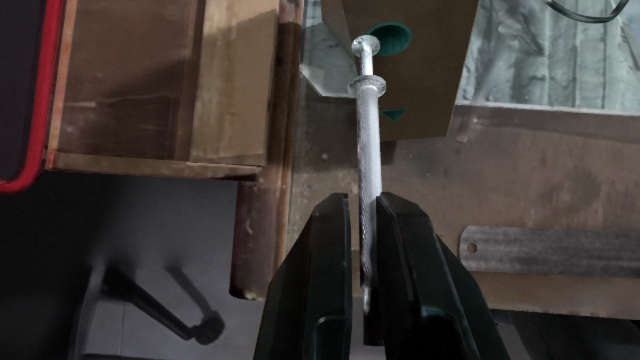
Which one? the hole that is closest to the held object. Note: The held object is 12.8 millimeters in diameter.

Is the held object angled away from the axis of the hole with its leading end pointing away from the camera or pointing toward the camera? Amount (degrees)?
away, 1 deg
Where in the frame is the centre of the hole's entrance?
(387, 40)
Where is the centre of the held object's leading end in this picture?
(365, 45)
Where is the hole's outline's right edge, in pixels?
(408, 37)
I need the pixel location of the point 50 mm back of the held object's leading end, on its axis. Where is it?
(369, 176)
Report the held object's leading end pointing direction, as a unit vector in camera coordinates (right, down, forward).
[0.02, -0.95, 0.33]
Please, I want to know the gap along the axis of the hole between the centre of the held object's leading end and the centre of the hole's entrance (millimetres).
1.5 mm
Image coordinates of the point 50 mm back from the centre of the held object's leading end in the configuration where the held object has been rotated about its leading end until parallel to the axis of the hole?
(369, 176)
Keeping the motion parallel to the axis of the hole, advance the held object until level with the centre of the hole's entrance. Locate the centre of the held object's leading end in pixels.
(365, 41)
